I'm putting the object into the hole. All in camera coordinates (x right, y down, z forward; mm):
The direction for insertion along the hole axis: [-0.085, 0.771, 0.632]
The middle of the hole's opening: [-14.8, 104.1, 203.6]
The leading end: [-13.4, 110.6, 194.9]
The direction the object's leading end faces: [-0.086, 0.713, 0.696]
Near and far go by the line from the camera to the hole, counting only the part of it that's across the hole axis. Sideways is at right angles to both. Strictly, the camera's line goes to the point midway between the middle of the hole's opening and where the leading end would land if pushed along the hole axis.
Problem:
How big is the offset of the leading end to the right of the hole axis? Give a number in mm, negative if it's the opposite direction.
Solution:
1.8

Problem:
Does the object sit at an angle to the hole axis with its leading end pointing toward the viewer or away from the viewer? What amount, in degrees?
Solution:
5° away

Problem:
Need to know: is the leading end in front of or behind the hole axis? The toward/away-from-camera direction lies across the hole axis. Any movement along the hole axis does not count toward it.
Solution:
In front
